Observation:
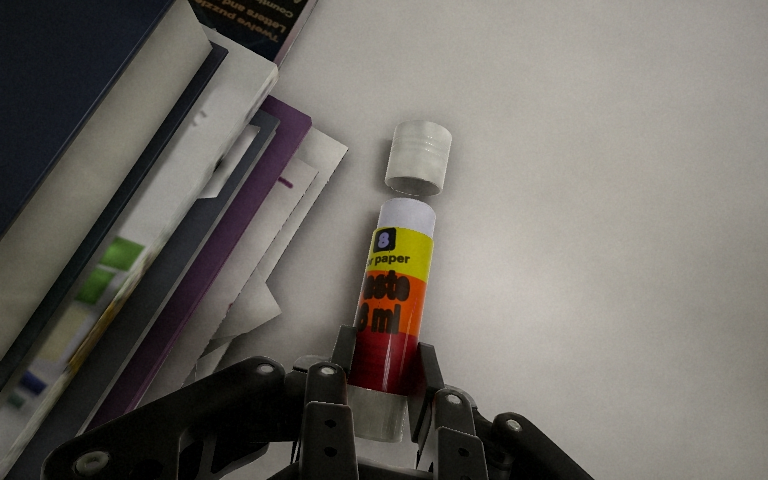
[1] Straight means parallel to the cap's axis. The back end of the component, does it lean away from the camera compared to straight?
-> No
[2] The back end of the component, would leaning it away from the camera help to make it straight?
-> Yes
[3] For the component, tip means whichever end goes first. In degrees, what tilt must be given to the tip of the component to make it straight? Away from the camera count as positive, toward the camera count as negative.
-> -9°
